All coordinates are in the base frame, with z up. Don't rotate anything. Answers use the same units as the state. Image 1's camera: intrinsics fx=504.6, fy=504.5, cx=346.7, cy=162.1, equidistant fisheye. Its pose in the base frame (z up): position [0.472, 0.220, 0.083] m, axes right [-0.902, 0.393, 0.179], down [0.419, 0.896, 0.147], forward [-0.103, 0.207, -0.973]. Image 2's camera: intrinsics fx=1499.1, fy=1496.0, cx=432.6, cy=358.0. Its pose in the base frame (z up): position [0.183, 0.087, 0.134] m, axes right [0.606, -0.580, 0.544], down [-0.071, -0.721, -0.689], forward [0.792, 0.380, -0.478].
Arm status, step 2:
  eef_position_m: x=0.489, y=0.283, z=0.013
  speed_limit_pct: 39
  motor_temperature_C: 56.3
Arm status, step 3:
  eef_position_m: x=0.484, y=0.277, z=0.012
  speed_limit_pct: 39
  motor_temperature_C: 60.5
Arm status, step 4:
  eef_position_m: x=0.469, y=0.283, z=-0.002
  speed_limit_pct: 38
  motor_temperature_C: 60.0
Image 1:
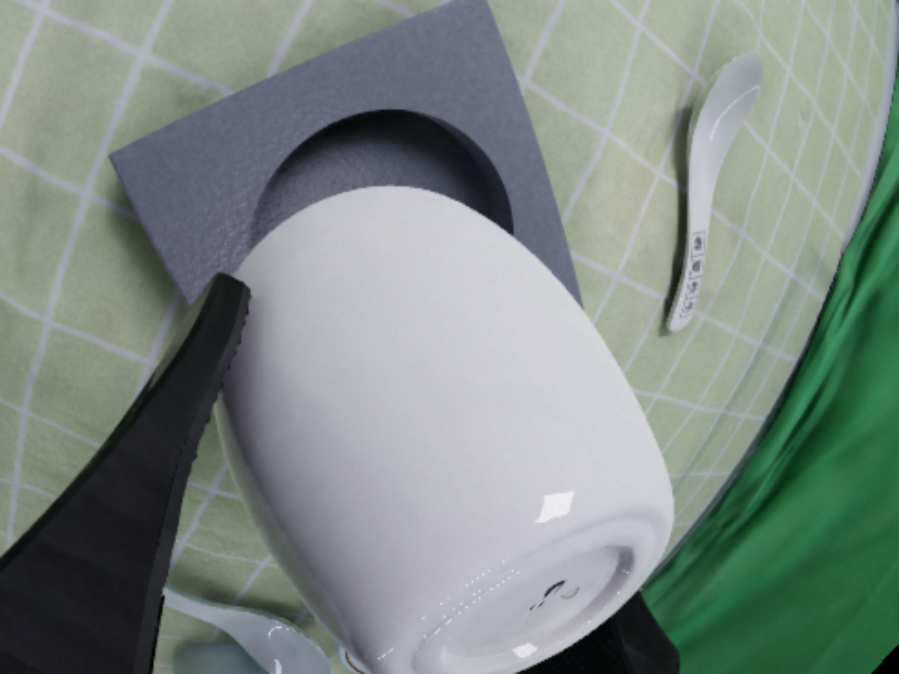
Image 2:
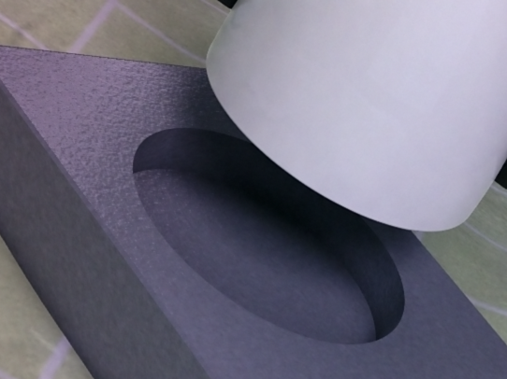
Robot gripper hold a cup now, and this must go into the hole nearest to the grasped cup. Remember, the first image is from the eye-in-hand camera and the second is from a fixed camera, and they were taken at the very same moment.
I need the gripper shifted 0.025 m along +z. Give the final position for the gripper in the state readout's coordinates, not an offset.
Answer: x=0.469, y=0.283, z=0.023
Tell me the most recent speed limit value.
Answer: 38%
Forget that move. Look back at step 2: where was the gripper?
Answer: x=0.489, y=0.283, z=0.013
